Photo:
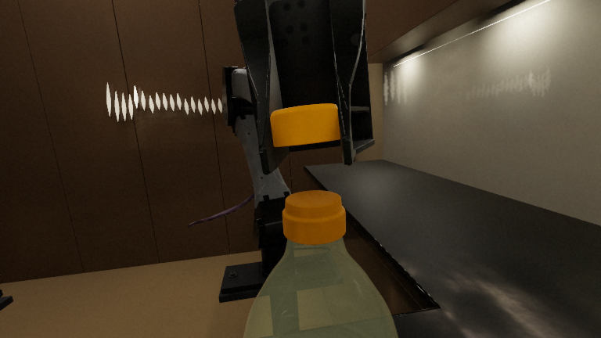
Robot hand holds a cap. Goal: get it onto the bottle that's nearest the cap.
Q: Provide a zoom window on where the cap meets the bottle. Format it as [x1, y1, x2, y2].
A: [240, 80, 420, 260]
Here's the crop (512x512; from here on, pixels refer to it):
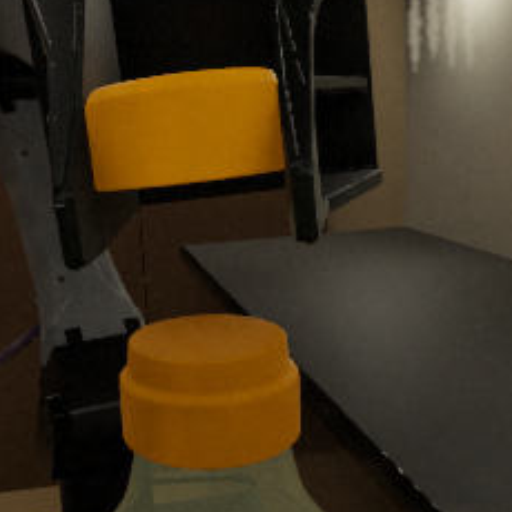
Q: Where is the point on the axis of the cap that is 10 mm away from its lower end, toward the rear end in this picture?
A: [185, 119]
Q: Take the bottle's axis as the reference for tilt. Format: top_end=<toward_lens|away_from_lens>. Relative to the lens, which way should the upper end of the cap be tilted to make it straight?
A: top_end=toward_lens
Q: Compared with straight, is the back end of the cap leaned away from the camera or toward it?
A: Away from the camera
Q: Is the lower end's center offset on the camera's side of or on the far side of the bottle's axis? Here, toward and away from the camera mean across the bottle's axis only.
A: far side
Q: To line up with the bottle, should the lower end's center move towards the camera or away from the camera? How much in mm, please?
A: 3 mm towards
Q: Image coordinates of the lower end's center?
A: [192, 178]
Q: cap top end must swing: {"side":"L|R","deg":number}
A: {"side":"R","deg":3}
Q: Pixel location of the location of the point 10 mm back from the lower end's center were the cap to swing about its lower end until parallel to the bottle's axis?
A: [188, 118]
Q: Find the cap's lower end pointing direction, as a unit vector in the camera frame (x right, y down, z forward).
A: [0.12, 0.98, 0.13]
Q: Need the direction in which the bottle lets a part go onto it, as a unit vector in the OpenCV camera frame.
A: [0.06, 0.98, 0.19]
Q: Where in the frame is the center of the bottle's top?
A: [206, 334]
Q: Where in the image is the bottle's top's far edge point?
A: [204, 313]
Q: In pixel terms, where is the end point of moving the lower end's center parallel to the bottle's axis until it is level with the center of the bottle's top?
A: [200, 329]
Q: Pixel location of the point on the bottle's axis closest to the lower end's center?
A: [197, 180]
